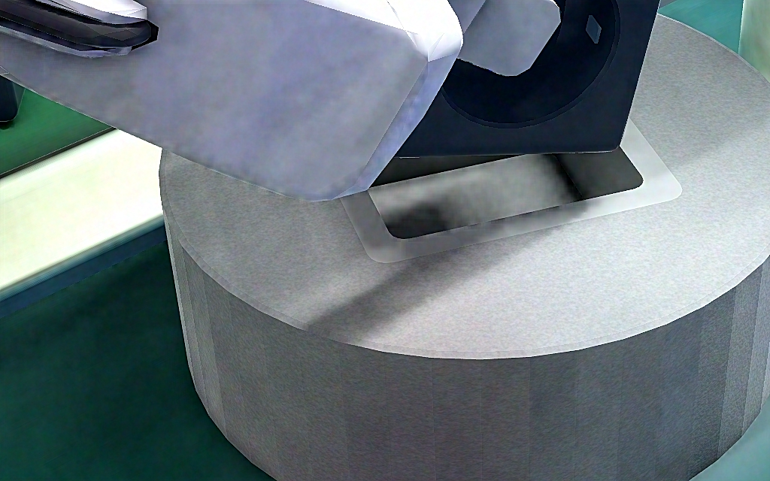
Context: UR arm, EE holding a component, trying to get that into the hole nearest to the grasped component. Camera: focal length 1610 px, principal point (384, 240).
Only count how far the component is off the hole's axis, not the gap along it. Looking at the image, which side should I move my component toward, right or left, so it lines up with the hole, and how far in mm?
Right, 3 mm
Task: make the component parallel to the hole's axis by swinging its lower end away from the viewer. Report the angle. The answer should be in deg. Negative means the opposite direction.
2
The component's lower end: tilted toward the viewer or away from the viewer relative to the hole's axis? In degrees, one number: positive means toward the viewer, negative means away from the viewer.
2
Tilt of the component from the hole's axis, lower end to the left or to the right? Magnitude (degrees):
11° left
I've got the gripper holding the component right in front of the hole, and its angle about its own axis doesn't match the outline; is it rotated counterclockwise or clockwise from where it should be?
It's rotated 2° clockwise from where it should be.
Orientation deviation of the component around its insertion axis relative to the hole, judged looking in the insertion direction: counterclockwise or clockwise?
clockwise
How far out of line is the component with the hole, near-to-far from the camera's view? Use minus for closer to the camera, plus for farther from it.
-4 mm
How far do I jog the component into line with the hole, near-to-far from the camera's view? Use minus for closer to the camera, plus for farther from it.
+4 mm
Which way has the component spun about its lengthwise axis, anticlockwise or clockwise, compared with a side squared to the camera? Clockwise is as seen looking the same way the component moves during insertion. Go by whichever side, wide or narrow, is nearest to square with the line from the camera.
Anticlockwise
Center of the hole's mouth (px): (478, 141)
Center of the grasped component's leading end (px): (462, 93)
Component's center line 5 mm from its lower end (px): (466, 74)
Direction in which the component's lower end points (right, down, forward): [-0.14, 0.80, 0.58]
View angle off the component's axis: 60°
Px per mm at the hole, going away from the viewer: 2.4
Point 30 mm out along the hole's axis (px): (476, 31)
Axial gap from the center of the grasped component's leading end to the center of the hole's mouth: 16 mm
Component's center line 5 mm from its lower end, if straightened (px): (462, 74)
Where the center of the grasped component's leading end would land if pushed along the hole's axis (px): (464, 151)
